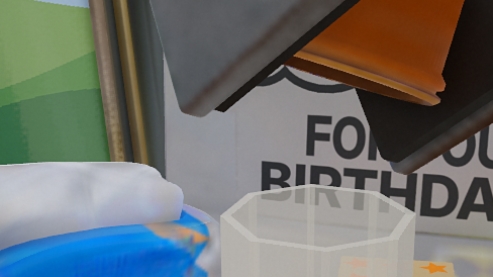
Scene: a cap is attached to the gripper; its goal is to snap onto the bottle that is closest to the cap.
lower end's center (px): (318, 70)
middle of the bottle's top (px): (318, 213)
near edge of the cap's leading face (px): (328, 66)
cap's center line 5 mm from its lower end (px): (330, 35)
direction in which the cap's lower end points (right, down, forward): [-0.30, 0.95, 0.11]
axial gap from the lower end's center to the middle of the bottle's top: 21 mm
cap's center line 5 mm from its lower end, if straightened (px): (319, 34)
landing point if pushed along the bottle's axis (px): (315, 215)
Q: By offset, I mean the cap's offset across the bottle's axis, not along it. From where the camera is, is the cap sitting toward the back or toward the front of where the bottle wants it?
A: front
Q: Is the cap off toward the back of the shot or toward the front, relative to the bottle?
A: Toward the front
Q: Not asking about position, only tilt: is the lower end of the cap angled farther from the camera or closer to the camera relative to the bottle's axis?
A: closer
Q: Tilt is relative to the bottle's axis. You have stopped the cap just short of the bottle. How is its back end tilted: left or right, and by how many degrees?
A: Right, 16°
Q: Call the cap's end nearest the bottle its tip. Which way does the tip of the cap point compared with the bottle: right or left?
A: Left
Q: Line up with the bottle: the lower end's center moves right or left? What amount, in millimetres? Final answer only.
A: 0 mm
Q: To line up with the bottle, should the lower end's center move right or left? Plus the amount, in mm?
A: 0 mm
